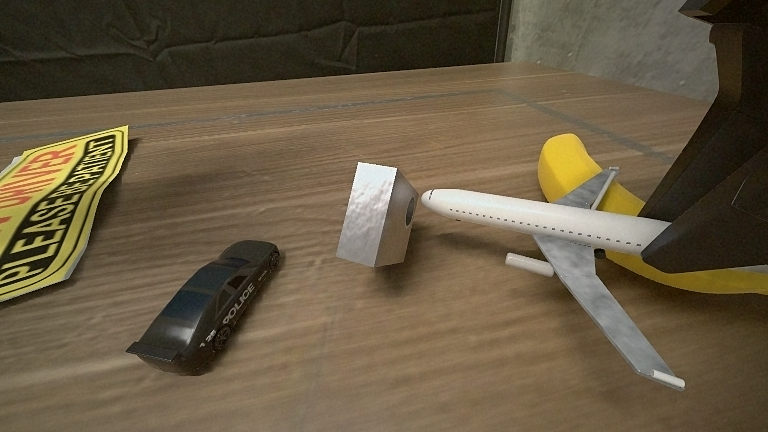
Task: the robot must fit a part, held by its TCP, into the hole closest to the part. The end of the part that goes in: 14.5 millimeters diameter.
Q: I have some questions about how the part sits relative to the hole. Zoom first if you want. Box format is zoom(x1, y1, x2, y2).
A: zoom(400, 130, 550, 280)
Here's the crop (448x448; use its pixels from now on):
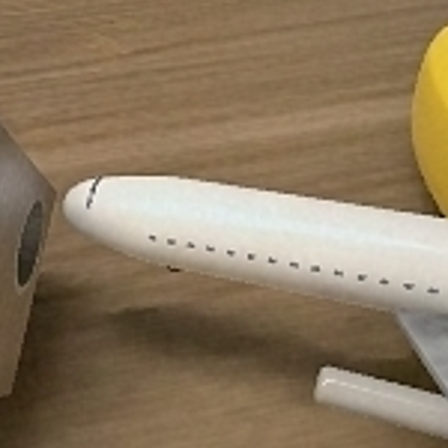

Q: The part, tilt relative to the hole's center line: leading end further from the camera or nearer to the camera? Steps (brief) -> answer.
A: If it were straight, the part would be seen about 79° from end-on
It's seen about 73° from end-on
Its back end leans 79 - 73 = 6° nearer to the camera, so its leading end points further from the camera
=> Further

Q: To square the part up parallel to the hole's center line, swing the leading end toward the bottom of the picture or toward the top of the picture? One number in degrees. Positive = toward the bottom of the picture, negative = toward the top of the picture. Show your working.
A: Leading end at (62, 202)
50 mm back along its center line: (361, 256)
If it were straight, that would be at (357, 256)
The difference has a component of 0.1 px toward the bottom of the picture
At about 6.2 px/mm, that's 0.1 / 6.2 = 0.0 mm
Its back end leans asin(0.0 / 50) = 0° that way
=> 0
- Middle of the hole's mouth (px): (30, 243)
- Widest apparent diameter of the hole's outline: 89 px
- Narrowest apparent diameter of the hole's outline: 20 px
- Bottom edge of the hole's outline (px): (22, 286)
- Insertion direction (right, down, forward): [-0.93, -0.20, 0.31]
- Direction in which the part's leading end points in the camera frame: [-0.89, -0.20, 0.40]
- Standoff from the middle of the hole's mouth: 3.6 mm
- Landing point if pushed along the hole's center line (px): (44, 199)
